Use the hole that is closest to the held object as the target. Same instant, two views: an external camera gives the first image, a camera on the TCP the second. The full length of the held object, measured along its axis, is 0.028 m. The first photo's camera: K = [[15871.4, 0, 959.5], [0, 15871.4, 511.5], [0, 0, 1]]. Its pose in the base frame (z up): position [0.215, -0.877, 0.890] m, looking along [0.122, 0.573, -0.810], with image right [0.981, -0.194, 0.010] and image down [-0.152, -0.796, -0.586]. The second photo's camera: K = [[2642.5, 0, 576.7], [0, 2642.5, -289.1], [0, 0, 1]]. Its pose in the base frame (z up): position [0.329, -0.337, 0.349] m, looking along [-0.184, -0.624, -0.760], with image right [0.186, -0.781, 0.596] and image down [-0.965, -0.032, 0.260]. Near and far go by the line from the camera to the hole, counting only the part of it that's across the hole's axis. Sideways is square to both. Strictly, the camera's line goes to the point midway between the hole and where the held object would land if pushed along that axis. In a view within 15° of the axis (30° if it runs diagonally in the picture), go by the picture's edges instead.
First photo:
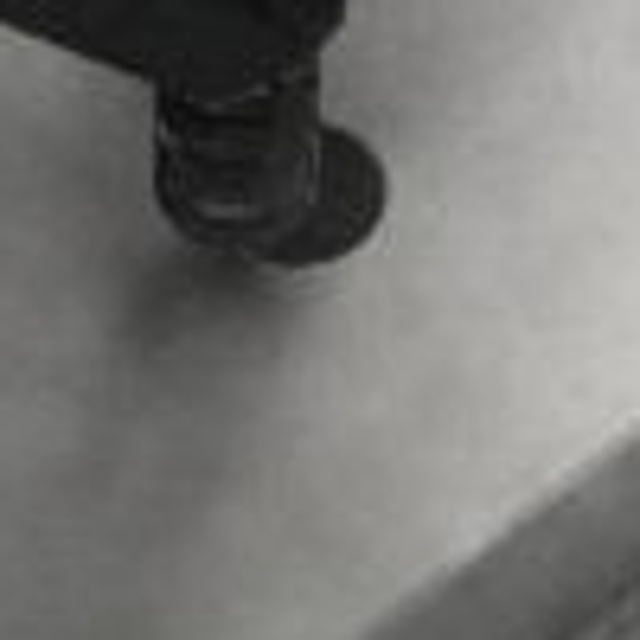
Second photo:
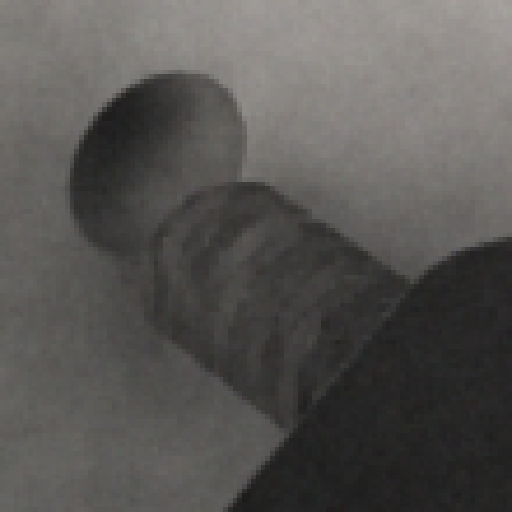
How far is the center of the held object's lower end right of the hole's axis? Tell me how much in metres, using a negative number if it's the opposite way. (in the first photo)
-0.0031

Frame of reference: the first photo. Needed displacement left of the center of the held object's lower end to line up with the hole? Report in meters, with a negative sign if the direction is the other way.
-0.0031

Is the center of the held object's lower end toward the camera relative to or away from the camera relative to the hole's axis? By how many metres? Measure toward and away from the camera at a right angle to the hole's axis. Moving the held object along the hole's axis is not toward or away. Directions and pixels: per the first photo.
toward, 0.0021 m

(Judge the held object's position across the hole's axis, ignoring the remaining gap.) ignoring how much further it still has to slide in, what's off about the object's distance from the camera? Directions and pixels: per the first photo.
it's too close
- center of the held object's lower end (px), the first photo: (235, 187)
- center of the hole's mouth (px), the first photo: (296, 192)
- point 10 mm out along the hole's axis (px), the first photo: (292, 71)
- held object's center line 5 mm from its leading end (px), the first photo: (236, 130)
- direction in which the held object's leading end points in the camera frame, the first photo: [-0.04, 0.56, 0.83]
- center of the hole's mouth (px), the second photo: (161, 166)
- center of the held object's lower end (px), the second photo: (216, 259)
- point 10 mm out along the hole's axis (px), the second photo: (271, 256)
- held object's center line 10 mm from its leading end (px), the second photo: (338, 348)
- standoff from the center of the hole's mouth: 0.0033 m
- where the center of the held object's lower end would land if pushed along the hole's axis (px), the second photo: (181, 229)
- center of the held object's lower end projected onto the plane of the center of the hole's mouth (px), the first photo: (237, 227)

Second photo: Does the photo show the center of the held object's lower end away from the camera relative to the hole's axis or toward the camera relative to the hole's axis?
away

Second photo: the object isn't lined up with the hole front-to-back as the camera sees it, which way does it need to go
forward, toward the camera
